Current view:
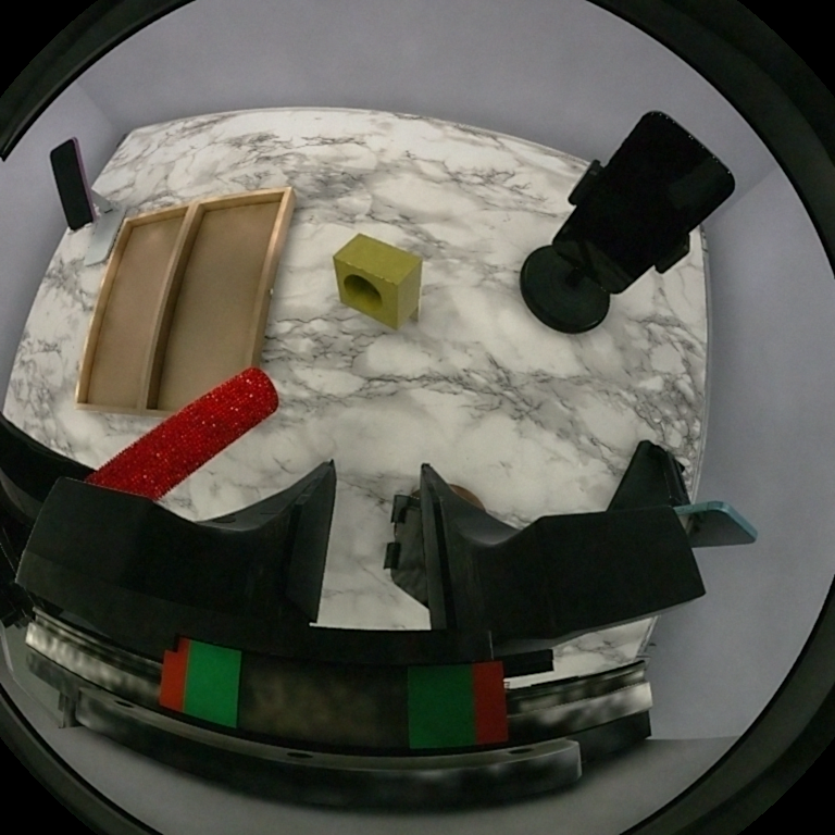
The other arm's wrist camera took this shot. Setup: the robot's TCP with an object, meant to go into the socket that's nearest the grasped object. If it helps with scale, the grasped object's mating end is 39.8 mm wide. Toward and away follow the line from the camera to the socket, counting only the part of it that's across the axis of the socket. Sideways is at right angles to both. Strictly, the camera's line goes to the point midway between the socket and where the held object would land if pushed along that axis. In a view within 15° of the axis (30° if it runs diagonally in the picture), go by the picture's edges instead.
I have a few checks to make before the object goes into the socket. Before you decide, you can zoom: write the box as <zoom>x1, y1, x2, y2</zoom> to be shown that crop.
<zoom>20, 200, 400, 580</zoom>
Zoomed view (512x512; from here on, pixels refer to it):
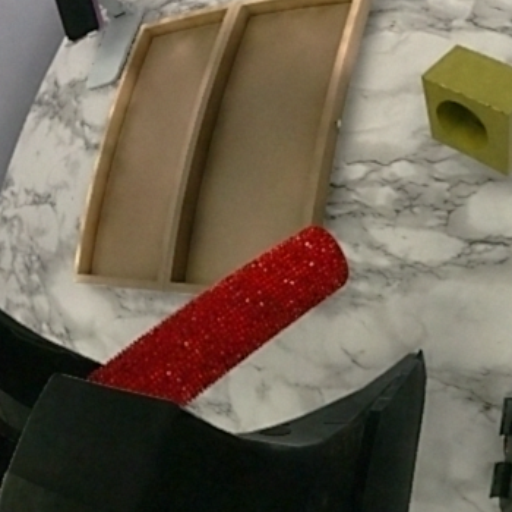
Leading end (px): (328, 254)
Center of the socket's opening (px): (461, 125)
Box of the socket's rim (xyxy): [436, 100, 488, 149]
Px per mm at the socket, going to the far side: 0.8
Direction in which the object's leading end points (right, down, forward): [0.52, -0.52, 0.68]
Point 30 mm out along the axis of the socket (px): (432, 157)
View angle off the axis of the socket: 59°
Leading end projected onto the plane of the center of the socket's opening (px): (445, 123)
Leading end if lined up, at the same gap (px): (342, 261)
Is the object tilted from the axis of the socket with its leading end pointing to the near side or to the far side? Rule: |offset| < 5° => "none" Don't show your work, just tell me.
Far side
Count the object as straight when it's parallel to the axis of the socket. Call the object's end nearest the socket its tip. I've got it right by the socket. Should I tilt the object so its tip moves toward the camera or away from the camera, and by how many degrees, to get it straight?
Tip toward the camera, 18°
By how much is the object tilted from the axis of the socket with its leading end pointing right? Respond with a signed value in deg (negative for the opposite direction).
16
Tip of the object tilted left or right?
Right
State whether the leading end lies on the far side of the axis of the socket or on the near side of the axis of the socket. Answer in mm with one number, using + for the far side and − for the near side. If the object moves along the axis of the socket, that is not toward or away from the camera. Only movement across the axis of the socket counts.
11.6
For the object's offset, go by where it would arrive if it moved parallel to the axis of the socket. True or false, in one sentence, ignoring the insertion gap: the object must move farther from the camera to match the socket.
False, it must not move farther from the camera.
